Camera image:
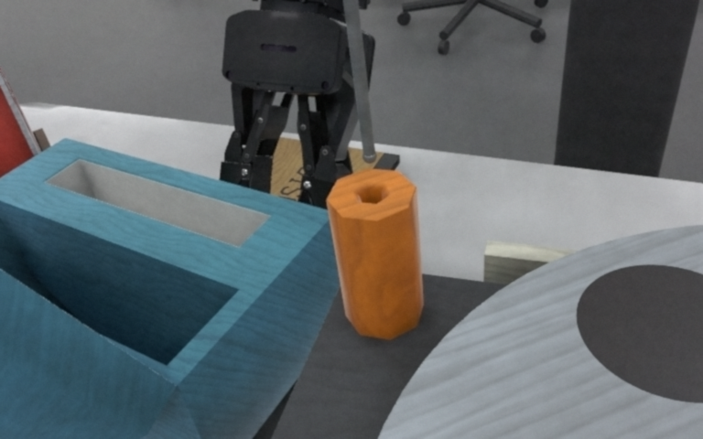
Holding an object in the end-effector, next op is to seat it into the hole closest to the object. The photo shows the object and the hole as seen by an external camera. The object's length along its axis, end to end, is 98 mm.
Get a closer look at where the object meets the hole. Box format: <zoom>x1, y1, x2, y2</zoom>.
<zoom>260, 30, 530, 300</zoom>
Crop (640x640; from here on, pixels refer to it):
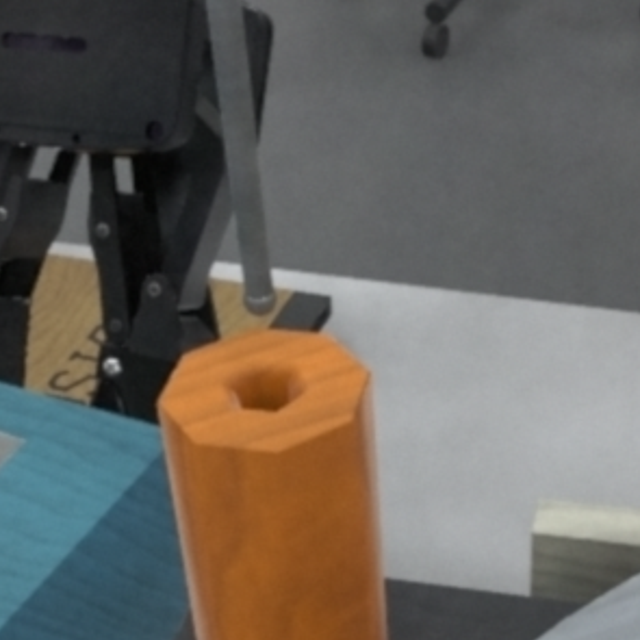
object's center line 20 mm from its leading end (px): (240, 138)
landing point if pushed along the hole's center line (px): (272, 406)

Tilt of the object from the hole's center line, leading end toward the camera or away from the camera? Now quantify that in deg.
away, 0.4 degrees
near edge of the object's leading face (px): (262, 323)
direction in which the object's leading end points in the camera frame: [0.12, 0.78, 0.62]
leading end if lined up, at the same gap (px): (253, 293)
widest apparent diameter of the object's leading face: 34 px
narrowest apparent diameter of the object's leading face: 19 px
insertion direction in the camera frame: [0.11, 0.78, 0.61]

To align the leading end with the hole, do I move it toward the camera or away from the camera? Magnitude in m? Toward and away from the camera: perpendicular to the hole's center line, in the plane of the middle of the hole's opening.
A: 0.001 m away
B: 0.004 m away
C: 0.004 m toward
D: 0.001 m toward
B
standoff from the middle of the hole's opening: 0.012 m
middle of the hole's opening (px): (263, 385)

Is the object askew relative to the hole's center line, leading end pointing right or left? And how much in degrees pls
right, 0.6 degrees
